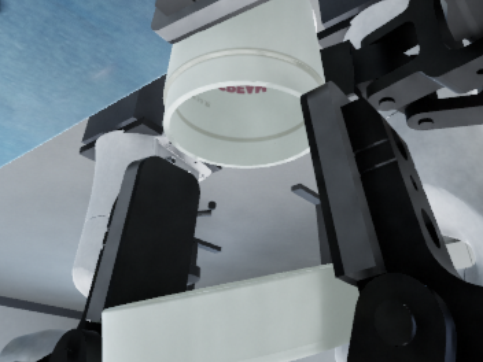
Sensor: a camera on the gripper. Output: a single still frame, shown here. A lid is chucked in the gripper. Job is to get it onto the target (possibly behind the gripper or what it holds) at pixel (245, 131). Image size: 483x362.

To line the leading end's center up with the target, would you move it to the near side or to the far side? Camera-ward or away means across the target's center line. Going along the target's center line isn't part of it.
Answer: far side
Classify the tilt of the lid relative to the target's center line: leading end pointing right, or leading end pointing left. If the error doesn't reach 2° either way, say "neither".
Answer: left
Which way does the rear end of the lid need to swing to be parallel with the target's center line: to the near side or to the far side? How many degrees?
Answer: near side, 14°
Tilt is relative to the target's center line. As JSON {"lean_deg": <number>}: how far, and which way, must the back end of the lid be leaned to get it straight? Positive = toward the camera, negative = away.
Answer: {"lean_deg": 14}
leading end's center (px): (242, 281)
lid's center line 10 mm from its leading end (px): (250, 340)
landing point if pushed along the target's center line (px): (245, 115)
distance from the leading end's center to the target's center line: 8.1 mm
